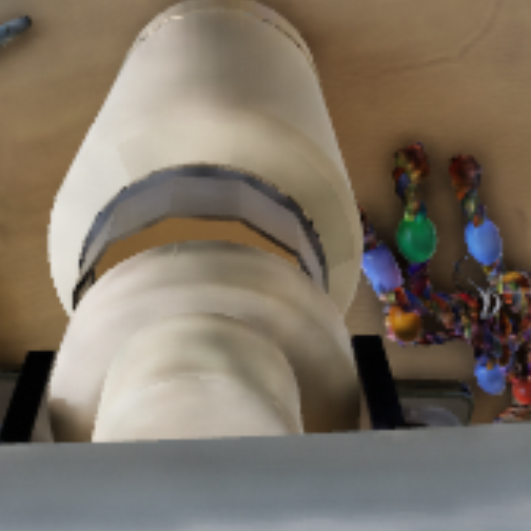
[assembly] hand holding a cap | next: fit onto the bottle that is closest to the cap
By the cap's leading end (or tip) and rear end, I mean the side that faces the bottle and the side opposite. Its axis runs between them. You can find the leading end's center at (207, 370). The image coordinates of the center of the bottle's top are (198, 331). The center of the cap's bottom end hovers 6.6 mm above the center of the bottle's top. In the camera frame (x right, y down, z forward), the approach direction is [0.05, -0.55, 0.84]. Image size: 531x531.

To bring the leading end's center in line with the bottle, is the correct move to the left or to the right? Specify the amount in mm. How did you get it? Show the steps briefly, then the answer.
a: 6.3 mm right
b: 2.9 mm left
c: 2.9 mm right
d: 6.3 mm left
Leading end at (207, 370), bottle at (198, 331)
Gap along the axis ≈ 6.6 mm
Pushed straight on, it lands at (208, 356)
Its miss has a component of 11.7 px to the right
Scale that way ≈ 4.07 px/mm
Offset = 11.7 / 4.07 = 2.9 mm
Answer: b

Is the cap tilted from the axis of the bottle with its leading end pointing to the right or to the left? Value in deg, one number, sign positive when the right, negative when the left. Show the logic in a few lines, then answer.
Leading end at (207, 370)
20 mm back along its center line: (204, 420)
If it were straight, that would be at (203, 420)
The difference has a component of 1.0 px to the right
At about 4.5 px/mm, that's 1.0 / 4.5 = 0.2 mm
Its rear end leans asin(0.2 / 20) = 1° that way, so its leading end points to the left
Answer: -1

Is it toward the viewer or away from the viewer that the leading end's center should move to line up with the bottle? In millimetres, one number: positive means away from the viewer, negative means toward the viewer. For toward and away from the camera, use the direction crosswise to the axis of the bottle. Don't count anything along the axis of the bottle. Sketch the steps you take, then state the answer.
Leading end at (207, 370), bottle at (198, 331)
Gap along the axis ≈ 6.6 mm
Pushed straight on, it lands at (208, 356)
Its miss has a component of 24.0 px away from the viewer
Scale that way ≈ 3.46 px/mm
Offset = 24.0 / 3.46 = 6.9 mm
Answer: -6.9

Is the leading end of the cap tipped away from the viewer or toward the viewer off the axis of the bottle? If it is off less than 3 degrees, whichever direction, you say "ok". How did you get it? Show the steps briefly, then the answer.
Leading end at (207, 370)
20 mm back along its center line: (204, 420)
If it were straight, that would be at (203, 420)
The difference has a component of 0.7 px toward the viewer
At about 3.59 px/mm, that's 0.7 / 3.59 = 0.2 mm
Its rear end leans asin(0.2 / 20) = 1° that way, so its leading end points away from the viewer
Answer: ok

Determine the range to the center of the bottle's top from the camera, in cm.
21.1 cm

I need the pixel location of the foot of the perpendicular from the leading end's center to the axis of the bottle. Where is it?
(197, 345)
